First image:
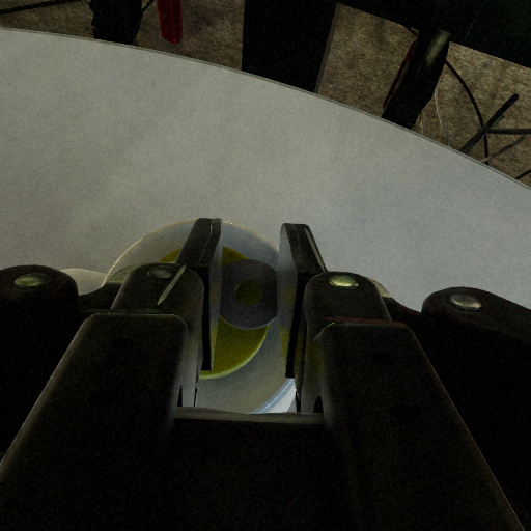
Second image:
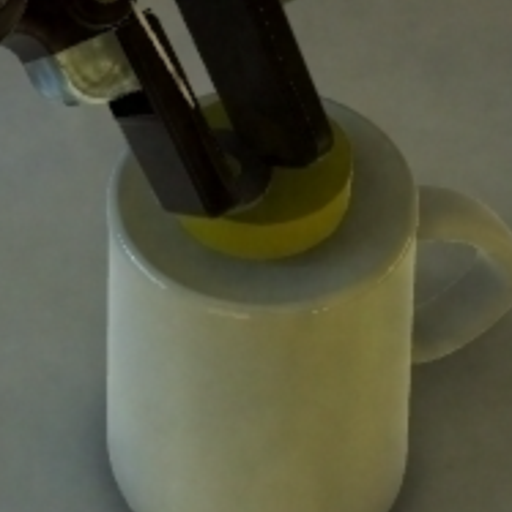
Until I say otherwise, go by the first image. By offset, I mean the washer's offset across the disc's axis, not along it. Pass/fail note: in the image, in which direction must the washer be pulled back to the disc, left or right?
Left

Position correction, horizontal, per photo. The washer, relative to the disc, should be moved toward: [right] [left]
Left

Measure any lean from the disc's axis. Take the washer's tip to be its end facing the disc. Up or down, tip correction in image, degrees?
Up 7°

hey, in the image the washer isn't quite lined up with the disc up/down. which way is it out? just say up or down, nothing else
up
